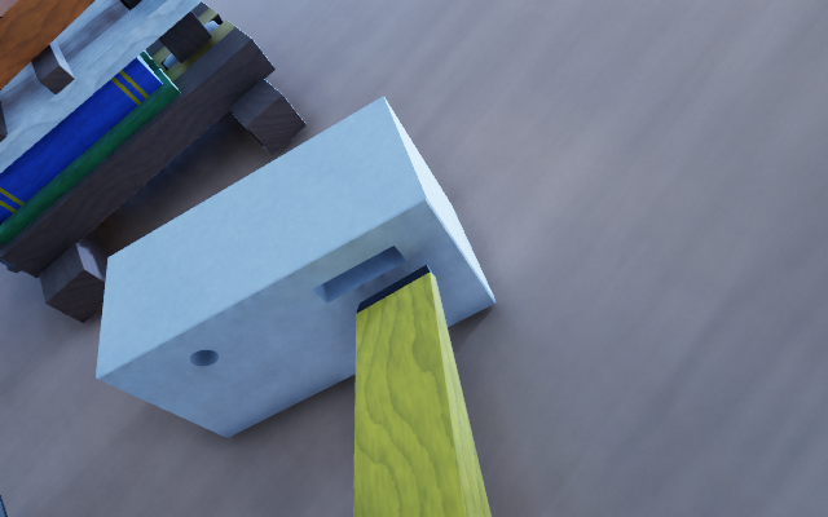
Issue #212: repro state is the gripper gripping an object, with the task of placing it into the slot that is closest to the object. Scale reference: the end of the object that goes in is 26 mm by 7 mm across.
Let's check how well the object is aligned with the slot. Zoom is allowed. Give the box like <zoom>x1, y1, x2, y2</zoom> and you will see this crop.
<zoom>220, 77, 660, 517</zoom>
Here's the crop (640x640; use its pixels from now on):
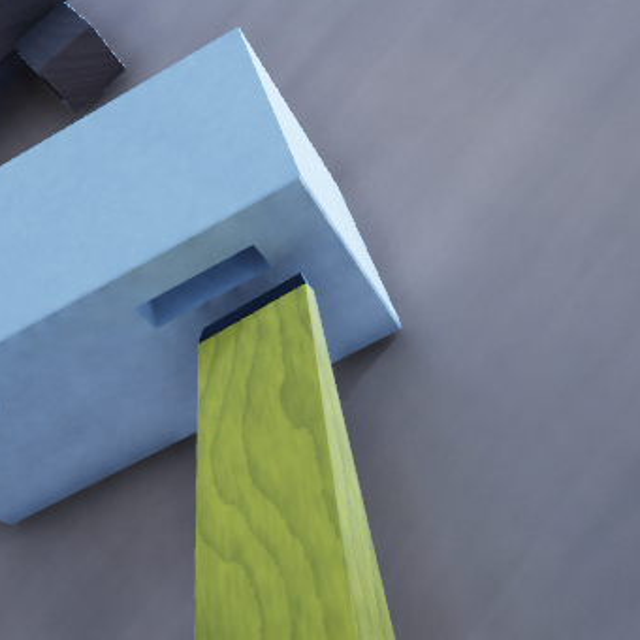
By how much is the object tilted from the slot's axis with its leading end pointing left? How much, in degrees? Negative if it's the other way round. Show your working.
Leading end at [252, 301]
50 mm back along its center line: [277, 519]
If it were straight, that would be at [326, 531]
The difference has a component of 43.6 px left
At about 6.3 px/mm, that's 43.6 / 6.3 = 6.9 mm
Its tail end leans asin(6.9 / 50) = 8° that way, so its leading end points right
Final answer: -8
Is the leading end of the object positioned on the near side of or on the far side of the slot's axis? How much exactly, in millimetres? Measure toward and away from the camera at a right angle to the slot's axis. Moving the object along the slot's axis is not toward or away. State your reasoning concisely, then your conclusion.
Leading end at [252, 301], slot at [203, 287]
Gap along the axis ≈ 5.0 mm
Pushed straight in, it lands at [247, 283]
Its miss has a component of 8.2 px to the far side
Scale that way ≈ 3.19 px/mm
Offset = 8.2 / 3.19 = 2.6 mm
Final answer: Far side, 2.6 mm
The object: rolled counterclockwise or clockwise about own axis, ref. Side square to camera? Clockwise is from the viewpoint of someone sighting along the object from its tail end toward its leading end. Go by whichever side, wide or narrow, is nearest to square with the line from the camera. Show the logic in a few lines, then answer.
Across its leading end, its midline runs from [204, 329] to [303, 272]
Square to the camera, that would run from [192, 308] to [313, 294]
So it's rolled about 30° counterclockwise
Final answer: Counterclockwise
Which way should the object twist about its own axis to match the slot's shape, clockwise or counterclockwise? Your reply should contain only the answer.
Clockwise
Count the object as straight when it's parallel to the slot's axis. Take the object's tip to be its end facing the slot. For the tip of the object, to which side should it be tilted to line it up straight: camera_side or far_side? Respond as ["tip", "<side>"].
["tip", "camera_side"]
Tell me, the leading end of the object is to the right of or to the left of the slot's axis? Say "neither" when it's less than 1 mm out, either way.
Right
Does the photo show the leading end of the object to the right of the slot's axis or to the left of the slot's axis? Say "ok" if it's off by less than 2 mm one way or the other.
Right
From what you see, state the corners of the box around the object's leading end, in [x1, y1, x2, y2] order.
[201, 269, 305, 331]
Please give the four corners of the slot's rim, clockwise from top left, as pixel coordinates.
[133, 308], [253, 244], [272, 267], [156, 328]
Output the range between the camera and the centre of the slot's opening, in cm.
17.3 cm
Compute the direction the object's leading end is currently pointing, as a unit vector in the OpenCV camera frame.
[-0.10, -0.64, 0.76]
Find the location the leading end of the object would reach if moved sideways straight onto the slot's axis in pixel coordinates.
[208, 306]
